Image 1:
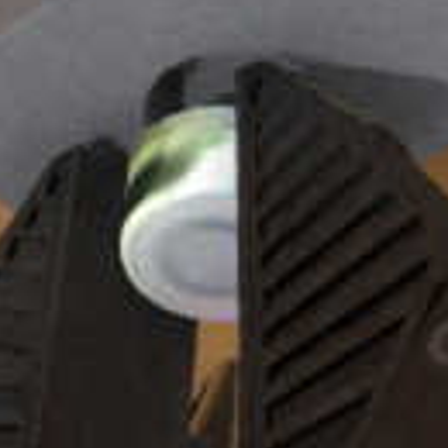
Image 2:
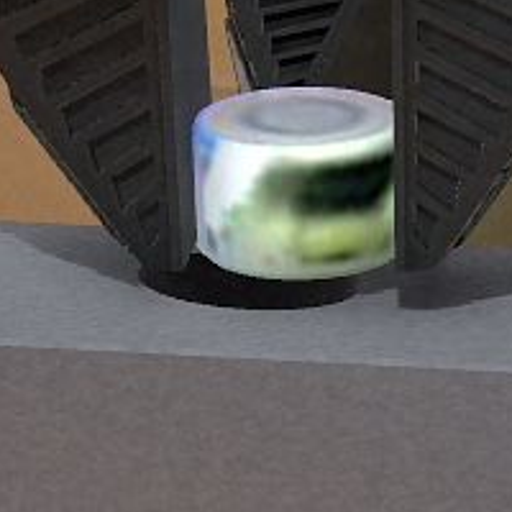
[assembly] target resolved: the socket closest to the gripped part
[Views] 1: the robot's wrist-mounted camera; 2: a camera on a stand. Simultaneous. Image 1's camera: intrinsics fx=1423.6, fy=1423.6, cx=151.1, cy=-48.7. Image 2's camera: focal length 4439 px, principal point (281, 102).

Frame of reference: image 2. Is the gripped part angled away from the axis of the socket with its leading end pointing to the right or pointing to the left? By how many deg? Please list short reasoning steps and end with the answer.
Leading end at (303, 248)
10 mm back along its center line: (301, 159)
If it were straight, that would be at (308, 157)
The difference has a component of 7.4 px to the left
At about 9.36 px/mm, that's 7.4 / 9.36 = 0.8 mm
Its back end leans asin(0.8 / 10) = 5° that way, so its leading end points to the right
=> Right, 5 degrees
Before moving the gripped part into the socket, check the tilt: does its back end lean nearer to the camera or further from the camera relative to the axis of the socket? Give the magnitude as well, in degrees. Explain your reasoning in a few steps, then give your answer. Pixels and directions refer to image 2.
If it were straight, the gripped part would be seen about 76° from end-on
It's seen about 71° from end-on
Its back end leans 76 - 71 = 5° nearer to the camera, so its leading end points further from the camera
=> Nearer, 5 degrees
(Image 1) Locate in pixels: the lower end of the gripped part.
(222, 168)
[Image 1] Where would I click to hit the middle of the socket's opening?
(240, 117)
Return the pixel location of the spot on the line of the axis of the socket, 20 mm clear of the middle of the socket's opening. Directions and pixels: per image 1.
(234, 252)
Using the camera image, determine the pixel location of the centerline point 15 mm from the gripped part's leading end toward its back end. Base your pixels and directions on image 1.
(218, 260)
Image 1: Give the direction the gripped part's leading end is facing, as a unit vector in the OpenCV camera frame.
[0.07, -0.59, 0.80]
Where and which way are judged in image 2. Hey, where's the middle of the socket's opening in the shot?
(249, 280)
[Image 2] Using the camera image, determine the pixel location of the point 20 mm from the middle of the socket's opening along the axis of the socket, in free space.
(259, 97)
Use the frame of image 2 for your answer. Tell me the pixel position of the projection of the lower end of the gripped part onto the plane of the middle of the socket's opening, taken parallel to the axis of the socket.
(301, 274)
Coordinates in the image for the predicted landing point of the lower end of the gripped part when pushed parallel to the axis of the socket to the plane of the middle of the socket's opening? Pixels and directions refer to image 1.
(223, 149)
